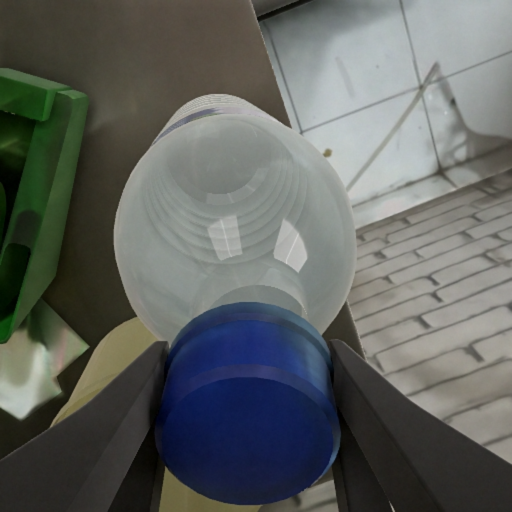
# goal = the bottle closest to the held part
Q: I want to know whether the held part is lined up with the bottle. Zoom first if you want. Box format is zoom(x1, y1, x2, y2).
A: zoom(130, 200, 400, 470)
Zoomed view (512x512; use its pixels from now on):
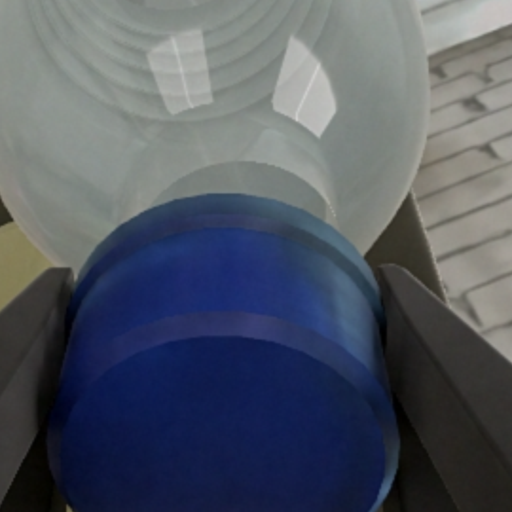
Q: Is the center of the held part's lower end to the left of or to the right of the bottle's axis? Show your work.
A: Leading end at [226, 330], bottle at [237, 260]
Gap along the axis ≈ 11.1 mm
Pushed straight on, it lands at [218, 281]
Its miss has a component of 22.1 px to the left
Scale that way ≈ 8.21 px/mm
Offset = 22.1 / 8.21 = 2.7 mm
Answer: left
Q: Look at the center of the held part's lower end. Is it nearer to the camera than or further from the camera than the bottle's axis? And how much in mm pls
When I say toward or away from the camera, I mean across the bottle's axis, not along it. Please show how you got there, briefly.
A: Leading end at [226, 330], bottle at [237, 260]
Gap along the axis ≈ 11.1 mm
Pushed straight on, it lands at [218, 281]
Its miss has a component of 17.0 px further from the camera
Scale that way ≈ 7.27 px/mm
Offset = 17.0 / 7.27 = 2.3 mm
Answer: 2.3 mm further
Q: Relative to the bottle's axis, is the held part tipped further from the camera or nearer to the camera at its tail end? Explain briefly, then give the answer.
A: If it were straight, the held part would be seen about 32° from end-on
It's seen about 38° from end-on
Its tail end leans 38 - 32 = 6° further from the camera, so its leading end points nearer to the camera
Answer: further
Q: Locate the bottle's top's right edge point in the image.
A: [343, 241]
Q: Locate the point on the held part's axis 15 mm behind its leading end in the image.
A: [223, 427]
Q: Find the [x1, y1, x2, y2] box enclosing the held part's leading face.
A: [69, 193, 384, 449]
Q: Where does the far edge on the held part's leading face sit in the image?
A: [249, 448]
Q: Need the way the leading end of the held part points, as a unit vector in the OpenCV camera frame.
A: [0.01, -0.43, 0.90]
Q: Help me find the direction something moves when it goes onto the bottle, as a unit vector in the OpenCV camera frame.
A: [-0.09, -0.33, 0.94]
